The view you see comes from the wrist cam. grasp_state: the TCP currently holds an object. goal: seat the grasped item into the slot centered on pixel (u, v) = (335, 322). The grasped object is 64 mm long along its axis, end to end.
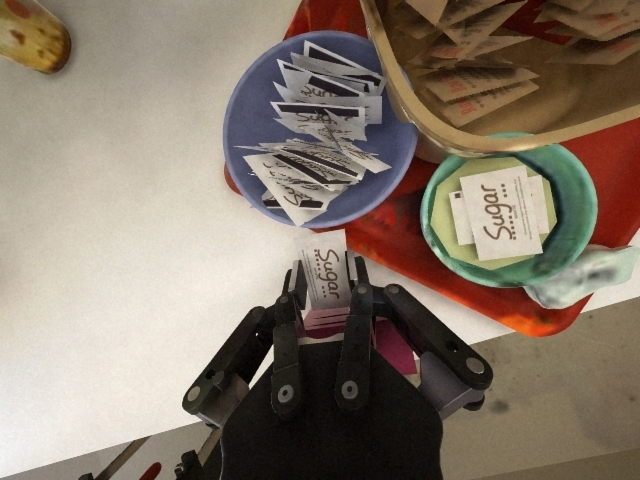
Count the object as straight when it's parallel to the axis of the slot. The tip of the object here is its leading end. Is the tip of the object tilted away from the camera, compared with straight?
Yes

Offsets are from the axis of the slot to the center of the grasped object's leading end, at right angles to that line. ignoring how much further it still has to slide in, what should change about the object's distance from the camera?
make it closer

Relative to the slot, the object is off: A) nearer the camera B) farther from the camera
B
